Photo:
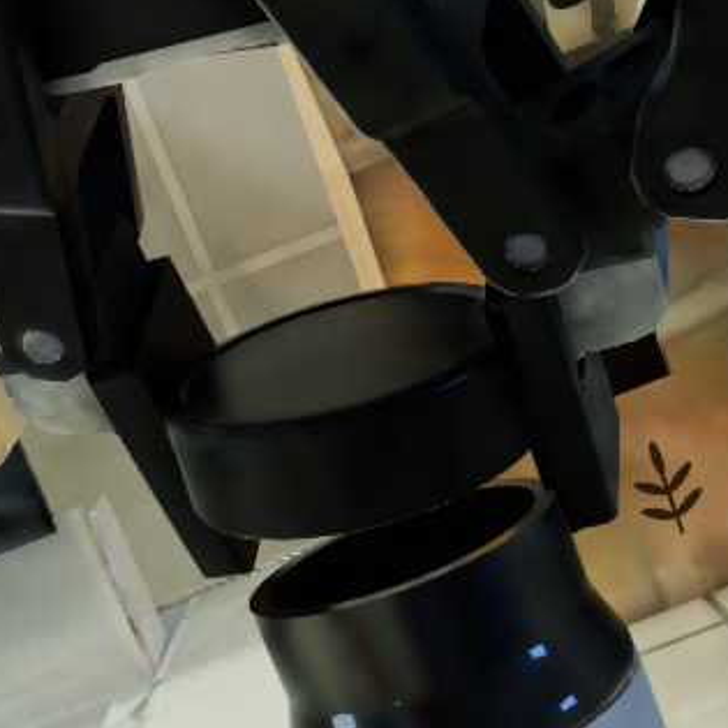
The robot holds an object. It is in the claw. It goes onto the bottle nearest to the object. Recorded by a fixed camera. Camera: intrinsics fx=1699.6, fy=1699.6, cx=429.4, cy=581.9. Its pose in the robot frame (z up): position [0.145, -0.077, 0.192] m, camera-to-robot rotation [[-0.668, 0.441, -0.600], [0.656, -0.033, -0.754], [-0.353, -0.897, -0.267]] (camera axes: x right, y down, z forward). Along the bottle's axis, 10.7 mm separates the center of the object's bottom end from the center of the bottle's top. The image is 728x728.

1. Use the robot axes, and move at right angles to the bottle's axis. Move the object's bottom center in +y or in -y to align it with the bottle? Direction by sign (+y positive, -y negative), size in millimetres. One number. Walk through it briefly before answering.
Move right ≈ -0.5 mm, along [-0.79, 0.62, 0.00]
Move away from the camera ≈ -5.1 mm, along [-0.62, -0.79, 0.00]
y: -0.5 × 0.62 + -5.1 × -0.79 = 3.7 mm
Answer: 3.7
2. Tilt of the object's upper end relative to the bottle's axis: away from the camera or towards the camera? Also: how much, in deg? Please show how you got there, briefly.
If it were straight, the object would be seen about 79° from end-on
It's seen about 69° from end-on
Its upper end leans 79 - 69 = 10° towards the camera, so its bottom points away from the camera
Answer: 10° towards
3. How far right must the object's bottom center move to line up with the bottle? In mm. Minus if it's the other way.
-0.5
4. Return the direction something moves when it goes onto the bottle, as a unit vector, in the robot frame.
[0.00, 0.00, -1.00]
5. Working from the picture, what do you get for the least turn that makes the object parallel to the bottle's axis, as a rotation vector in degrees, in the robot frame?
[12, -2, 0]
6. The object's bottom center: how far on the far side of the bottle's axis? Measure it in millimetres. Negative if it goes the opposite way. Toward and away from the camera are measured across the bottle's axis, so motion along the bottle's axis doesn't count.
5.1
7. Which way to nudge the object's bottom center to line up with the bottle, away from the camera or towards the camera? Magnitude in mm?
5.1 mm towards
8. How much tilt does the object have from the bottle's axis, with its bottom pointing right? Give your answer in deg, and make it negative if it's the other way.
-6
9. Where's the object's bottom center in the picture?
(369, 454)
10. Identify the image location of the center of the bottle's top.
(400, 544)
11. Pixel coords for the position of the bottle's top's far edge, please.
(387, 510)
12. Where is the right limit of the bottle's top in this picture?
(554, 483)
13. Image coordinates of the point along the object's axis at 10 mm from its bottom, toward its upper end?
(348, 379)
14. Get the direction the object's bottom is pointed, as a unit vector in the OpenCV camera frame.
[0.24, 0.87, 0.44]
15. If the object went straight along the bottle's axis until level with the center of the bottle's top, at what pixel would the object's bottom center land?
(400, 533)
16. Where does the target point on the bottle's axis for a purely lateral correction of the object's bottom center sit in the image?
(368, 463)
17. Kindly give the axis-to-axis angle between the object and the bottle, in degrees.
12
